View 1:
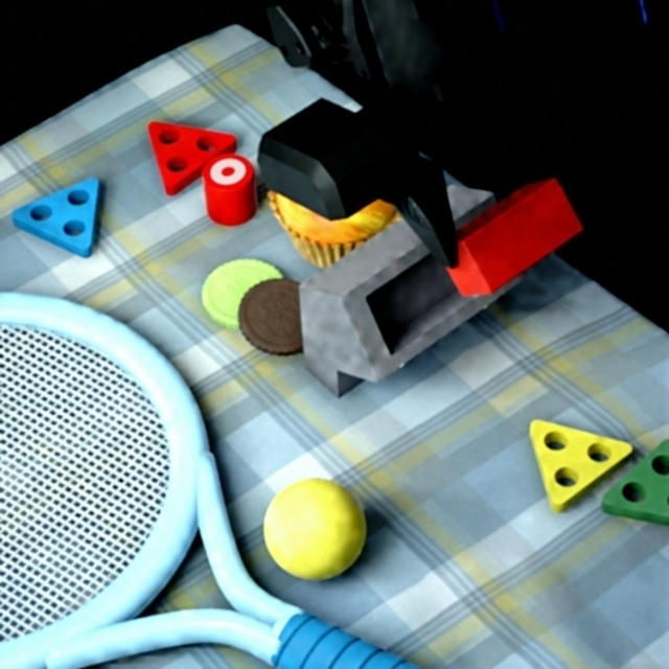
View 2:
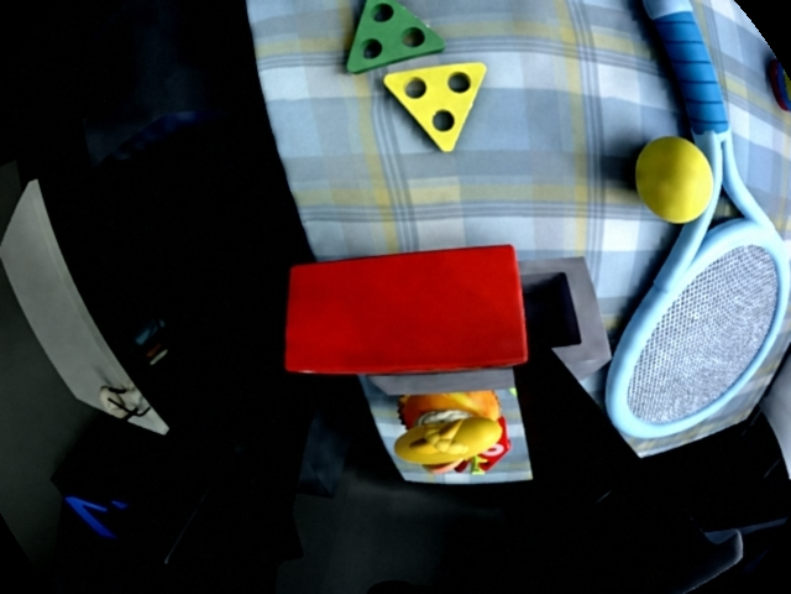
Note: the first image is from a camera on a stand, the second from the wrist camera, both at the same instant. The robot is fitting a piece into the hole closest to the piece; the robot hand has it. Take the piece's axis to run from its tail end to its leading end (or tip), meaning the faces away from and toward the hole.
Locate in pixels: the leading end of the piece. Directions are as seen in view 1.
[494, 239]

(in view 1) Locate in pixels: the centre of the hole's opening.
[428, 292]

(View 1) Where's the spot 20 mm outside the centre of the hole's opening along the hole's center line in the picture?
[451, 298]

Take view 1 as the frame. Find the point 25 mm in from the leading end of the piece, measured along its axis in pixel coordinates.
[519, 236]

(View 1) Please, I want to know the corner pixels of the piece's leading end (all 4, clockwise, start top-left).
[433, 245], [526, 183], [554, 234], [462, 297]

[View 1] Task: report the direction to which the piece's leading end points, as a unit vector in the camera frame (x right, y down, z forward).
[-0.40, 0.03, 0.92]

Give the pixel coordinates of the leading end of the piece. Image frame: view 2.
[413, 328]

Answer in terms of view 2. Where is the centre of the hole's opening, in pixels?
[500, 312]

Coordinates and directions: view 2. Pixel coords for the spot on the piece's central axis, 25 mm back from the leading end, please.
[399, 312]

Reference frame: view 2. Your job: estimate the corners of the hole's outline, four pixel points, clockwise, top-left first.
[421, 283], [565, 271], [582, 344], [422, 358]

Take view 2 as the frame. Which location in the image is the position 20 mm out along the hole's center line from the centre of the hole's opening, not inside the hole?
[504, 287]

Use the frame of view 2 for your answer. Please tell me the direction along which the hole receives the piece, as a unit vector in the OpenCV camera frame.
[0.23, 0.47, 0.85]

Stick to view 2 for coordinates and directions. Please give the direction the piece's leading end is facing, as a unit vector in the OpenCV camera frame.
[0.20, 0.26, 0.95]

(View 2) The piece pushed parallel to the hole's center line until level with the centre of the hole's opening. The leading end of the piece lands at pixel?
[424, 351]

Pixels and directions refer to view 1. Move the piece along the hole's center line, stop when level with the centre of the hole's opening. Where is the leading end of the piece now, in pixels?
[466, 234]

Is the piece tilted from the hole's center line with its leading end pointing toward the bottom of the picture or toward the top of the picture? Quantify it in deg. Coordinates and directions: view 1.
down, 9°

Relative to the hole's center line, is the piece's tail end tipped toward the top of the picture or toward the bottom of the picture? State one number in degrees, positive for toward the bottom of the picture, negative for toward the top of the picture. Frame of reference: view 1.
-9

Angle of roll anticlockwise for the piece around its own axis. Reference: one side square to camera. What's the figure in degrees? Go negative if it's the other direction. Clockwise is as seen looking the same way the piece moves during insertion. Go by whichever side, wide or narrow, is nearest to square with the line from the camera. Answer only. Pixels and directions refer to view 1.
+23

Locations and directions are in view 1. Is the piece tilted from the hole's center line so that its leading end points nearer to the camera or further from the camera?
further

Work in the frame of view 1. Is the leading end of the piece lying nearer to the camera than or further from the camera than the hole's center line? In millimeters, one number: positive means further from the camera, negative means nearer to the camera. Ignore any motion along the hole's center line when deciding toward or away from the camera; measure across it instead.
+14.2

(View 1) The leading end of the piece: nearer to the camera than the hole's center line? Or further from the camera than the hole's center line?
further

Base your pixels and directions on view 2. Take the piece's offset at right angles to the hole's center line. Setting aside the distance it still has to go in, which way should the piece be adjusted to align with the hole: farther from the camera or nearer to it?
Farther

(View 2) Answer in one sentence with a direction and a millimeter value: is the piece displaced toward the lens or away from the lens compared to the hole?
It is displaced 14.0 mm toward the lens.

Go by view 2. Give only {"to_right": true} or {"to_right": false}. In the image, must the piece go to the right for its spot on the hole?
{"to_right": true}

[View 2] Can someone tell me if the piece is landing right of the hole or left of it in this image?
It's landing left of it.
